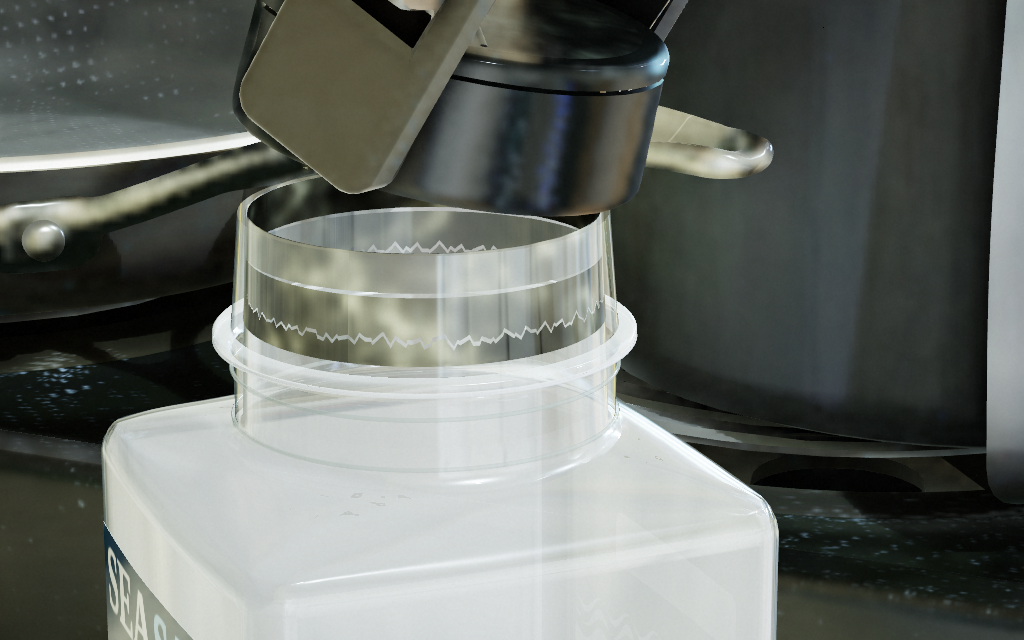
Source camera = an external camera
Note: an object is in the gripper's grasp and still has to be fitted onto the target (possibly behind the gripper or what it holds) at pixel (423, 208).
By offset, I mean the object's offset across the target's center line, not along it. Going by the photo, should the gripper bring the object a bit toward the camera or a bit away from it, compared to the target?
A bit toward the camera, 6.5 mm.
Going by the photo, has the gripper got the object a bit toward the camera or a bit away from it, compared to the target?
A bit away from the camera, 6.5 mm.
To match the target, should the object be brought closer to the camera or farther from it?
Closer
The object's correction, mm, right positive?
-1.7 mm
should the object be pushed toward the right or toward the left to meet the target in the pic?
toward the left
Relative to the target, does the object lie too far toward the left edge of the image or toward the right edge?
It lies too far toward the right edge.
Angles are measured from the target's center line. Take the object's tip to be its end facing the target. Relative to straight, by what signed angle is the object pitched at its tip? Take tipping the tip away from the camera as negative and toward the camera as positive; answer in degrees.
-2.8°
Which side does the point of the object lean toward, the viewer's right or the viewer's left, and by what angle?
The viewer's left, 12.0°
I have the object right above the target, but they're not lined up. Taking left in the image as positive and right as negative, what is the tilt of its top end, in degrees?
-12.0°
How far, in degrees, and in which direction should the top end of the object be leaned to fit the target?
12.0° to the left
